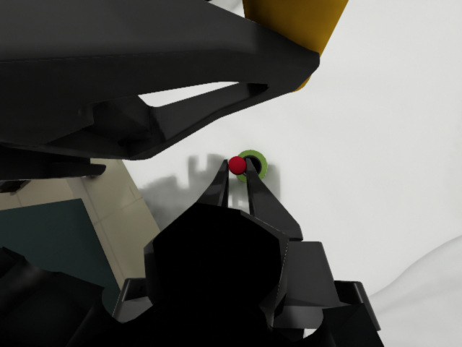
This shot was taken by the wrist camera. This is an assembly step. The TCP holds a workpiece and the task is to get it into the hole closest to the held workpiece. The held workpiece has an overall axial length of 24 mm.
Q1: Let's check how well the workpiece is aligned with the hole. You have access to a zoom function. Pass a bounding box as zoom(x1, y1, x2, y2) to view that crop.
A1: zoom(180, 110, 280, 210)
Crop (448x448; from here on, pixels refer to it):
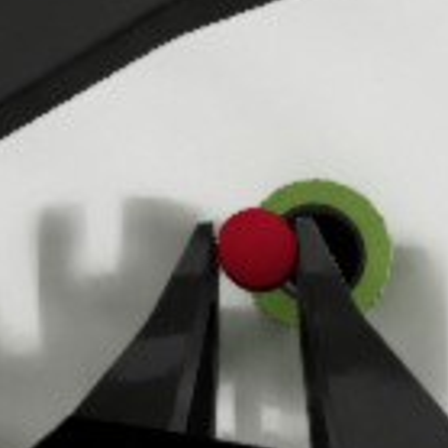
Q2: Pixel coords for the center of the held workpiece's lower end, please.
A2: (257, 252)
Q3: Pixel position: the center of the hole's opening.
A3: (313, 255)
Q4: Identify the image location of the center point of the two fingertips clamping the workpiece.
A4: (255, 239)
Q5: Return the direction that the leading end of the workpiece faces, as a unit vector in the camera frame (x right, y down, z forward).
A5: [-0.02, -0.04, 1.00]
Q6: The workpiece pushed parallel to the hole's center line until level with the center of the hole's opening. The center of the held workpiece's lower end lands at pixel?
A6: (267, 254)
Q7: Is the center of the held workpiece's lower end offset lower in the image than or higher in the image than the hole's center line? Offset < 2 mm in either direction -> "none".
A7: none
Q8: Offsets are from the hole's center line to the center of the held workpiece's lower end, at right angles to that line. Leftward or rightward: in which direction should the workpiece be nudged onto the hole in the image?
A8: Rightward
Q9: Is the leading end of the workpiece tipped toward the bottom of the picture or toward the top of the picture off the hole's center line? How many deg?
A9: 1° up
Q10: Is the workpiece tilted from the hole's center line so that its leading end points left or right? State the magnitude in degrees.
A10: 14° left
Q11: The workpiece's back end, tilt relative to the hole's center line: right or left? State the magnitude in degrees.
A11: 14° right
